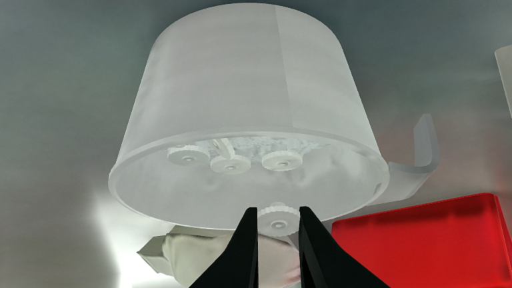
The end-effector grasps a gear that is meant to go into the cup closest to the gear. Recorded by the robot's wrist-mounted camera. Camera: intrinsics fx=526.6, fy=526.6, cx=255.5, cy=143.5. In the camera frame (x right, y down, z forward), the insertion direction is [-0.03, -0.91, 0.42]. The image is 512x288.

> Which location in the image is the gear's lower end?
(277, 206)
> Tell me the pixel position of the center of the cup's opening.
(249, 193)
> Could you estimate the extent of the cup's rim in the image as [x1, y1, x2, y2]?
[116, 137, 382, 228]
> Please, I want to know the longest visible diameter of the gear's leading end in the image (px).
15
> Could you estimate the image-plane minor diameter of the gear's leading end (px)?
9
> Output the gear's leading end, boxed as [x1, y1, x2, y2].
[269, 201, 285, 210]
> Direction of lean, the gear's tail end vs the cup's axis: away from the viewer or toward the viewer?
Toward
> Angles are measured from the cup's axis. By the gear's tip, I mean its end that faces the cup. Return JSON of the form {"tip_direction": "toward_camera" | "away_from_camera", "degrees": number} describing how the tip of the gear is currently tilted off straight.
{"tip_direction": "away_from_camera", "degrees": 15}
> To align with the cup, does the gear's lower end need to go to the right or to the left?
Left
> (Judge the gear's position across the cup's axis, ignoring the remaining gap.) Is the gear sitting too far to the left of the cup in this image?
No
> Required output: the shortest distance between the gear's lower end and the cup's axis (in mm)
9.2
